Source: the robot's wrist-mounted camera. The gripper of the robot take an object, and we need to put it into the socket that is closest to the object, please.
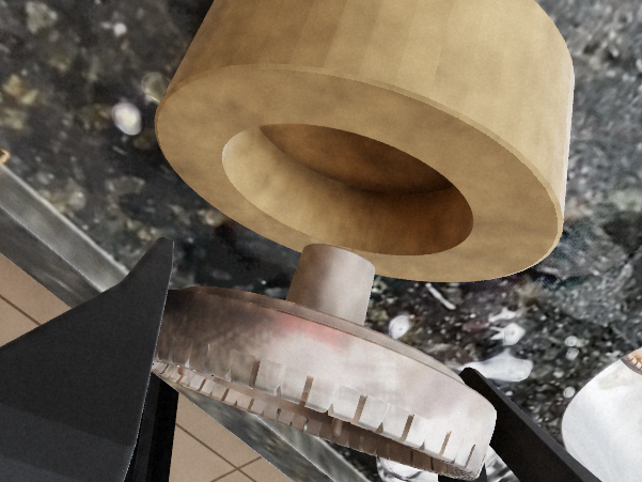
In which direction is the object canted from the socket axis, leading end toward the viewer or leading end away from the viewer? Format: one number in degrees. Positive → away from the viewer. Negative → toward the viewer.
-1
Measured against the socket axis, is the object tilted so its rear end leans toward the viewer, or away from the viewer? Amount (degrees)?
Away, 1°
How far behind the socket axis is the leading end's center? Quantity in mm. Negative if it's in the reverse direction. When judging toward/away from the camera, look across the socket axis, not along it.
-9.0
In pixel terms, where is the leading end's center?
(339, 259)
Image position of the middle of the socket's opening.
(341, 198)
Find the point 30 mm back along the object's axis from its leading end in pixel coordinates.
(305, 380)
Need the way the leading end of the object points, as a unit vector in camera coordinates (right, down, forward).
[0.30, -0.82, 0.48]
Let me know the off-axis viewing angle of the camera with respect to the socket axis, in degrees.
65°
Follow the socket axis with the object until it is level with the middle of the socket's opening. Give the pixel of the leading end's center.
(359, 189)
